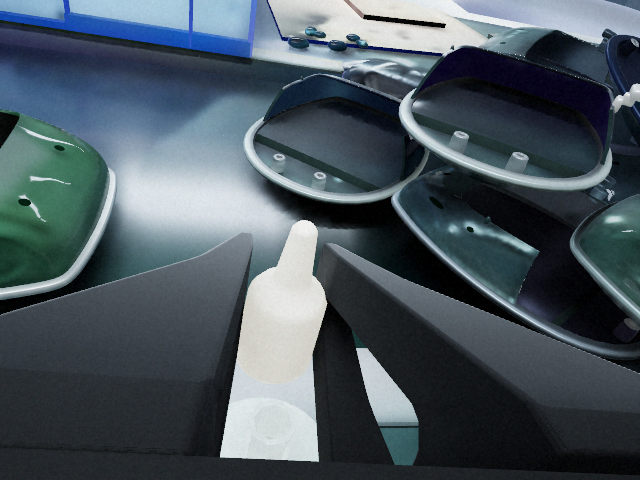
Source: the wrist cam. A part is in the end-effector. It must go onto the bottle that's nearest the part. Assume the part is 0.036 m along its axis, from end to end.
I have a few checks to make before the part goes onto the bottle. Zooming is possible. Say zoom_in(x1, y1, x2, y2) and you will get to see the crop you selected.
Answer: zoom_in(80, 100, 460, 480)
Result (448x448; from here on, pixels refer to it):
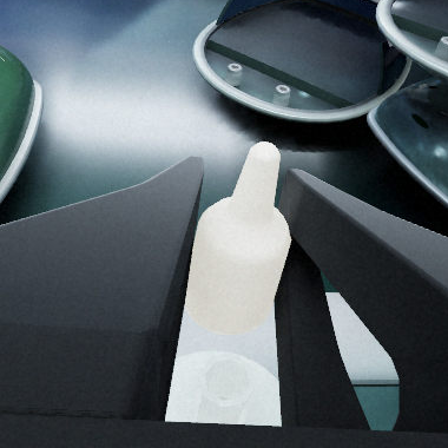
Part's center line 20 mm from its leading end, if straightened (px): (243, 224)
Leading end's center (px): (228, 296)
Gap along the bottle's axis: 28.9 mm
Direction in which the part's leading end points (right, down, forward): [-0.19, 0.78, 0.59]
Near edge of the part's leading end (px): (219, 334)
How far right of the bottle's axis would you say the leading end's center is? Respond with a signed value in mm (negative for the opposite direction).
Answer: -3.4
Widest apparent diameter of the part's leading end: 89 px
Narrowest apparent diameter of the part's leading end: 72 px
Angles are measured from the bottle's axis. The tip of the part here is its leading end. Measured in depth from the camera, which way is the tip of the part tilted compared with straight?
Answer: Toward the camera
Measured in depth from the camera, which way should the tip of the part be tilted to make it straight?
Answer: Away from the camera
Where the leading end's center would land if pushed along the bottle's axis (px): (212, 376)
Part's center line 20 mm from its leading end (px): (244, 222)
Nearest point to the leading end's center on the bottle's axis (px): (245, 300)
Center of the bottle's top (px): (226, 379)
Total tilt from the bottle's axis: 2°
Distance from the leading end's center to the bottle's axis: 3.4 mm
